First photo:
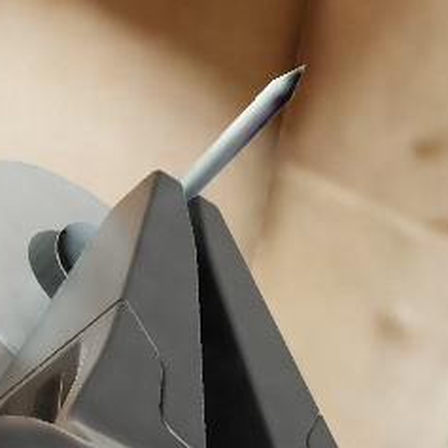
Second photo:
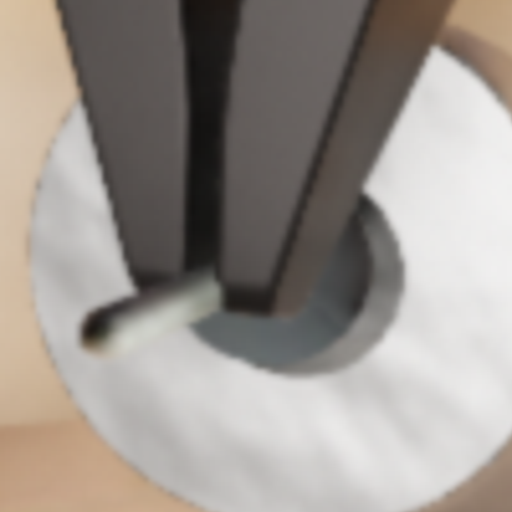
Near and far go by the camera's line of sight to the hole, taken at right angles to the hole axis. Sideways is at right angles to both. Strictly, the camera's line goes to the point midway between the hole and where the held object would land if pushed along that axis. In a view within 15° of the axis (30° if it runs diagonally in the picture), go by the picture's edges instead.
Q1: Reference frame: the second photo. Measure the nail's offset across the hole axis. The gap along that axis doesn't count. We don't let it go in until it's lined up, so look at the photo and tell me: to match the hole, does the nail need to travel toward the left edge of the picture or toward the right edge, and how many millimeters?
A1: Toward the right edge, 1.3 mm
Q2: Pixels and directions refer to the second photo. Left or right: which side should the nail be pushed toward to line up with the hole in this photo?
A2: right
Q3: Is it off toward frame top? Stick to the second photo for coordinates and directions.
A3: Yes
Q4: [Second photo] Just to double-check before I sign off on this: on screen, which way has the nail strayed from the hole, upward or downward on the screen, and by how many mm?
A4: Upward, 1.2 mm
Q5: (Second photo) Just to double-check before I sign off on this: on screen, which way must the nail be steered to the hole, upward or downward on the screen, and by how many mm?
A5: Downward, 1.2 mm
